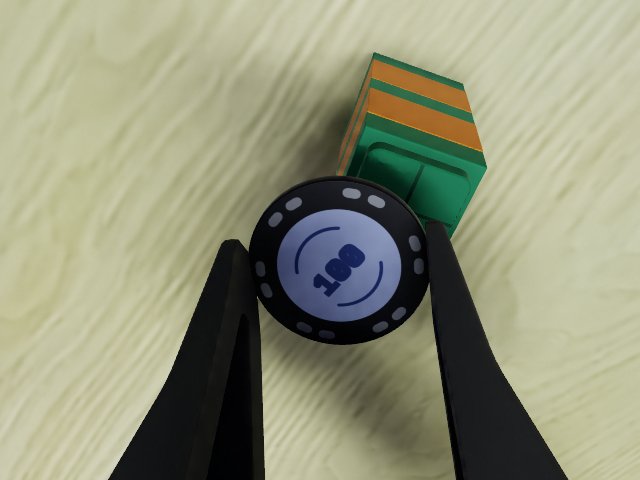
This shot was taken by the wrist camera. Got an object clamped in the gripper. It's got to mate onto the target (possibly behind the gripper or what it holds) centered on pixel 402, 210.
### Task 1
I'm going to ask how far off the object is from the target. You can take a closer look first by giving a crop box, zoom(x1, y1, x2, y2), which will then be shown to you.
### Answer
zoom(200, 40, 580, 420)
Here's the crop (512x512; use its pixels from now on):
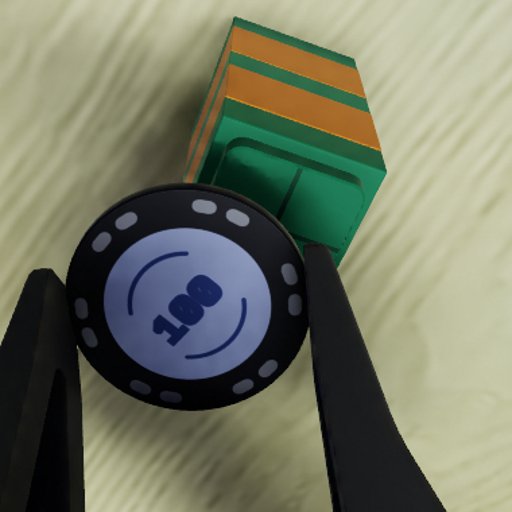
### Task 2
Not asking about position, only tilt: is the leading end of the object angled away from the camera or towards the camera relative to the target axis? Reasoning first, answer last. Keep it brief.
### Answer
Leading end at (187, 297)
10 mm back along its center line: (183, 325)
If it were straight, that would be at (182, 333)
The difference has a component of 7.2 px towards the camera
At about 5.31 px/mm, that's 7.2 / 5.31 = 1.4 mm
Its back end leans asin(1.4 / 10) = 8° that way, so its leading end points away from the camera
=> away
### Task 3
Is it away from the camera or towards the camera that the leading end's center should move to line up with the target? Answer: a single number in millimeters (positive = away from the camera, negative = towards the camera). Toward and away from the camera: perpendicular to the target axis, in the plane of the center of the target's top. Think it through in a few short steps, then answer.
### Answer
Leading end at (187, 297), target at (273, 229)
Gap along the axis ≈ 21.7 mm
Pushed straight on, it lands at (196, 234)
Its miss has a component of 10.4 px away from the camera
Scale that way ≈ 4.76 px/mm
Offset = 10.4 / 4.76 = 2.2 mm
=> -2.2
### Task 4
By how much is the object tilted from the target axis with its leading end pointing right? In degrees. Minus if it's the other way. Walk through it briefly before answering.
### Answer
Leading end at (187, 297)
10 mm back along its center line: (183, 325)
If it were straight, that would be at (182, 333)
The difference has a component of 0.5 px right
At about 6.47 px/mm, that's 0.5 / 6.47 = 0.1 mm
Its back end leans asin(0.1 / 10) = 1° that way, so its leading end points left
=> -1
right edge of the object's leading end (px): (309, 306)
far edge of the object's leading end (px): (183, 401)
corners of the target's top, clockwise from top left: (230, 141), (372, 191), (312, 307), (181, 264)
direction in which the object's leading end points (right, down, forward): [0.09, -0.40, 0.91]
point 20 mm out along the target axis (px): (273, 287)
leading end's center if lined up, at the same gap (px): (273, 292)
